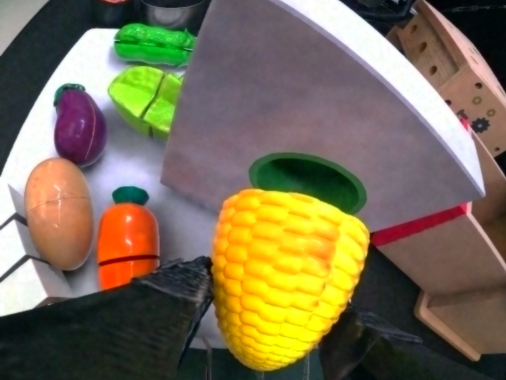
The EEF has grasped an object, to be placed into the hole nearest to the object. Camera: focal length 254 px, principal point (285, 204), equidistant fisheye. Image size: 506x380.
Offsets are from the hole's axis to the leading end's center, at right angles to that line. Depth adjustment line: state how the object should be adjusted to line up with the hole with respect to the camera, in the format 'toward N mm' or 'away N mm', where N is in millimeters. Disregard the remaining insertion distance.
away 22 mm
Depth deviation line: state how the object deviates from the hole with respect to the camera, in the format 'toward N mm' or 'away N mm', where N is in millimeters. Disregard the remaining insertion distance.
toward 22 mm
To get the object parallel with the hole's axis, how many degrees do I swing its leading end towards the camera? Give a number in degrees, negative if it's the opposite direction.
1
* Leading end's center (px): (294, 229)
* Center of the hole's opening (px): (306, 191)
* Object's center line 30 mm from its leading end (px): (264, 338)
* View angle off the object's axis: 67°
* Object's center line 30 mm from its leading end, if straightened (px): (263, 337)
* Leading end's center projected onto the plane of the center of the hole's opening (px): (314, 157)
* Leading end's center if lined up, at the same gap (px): (289, 252)
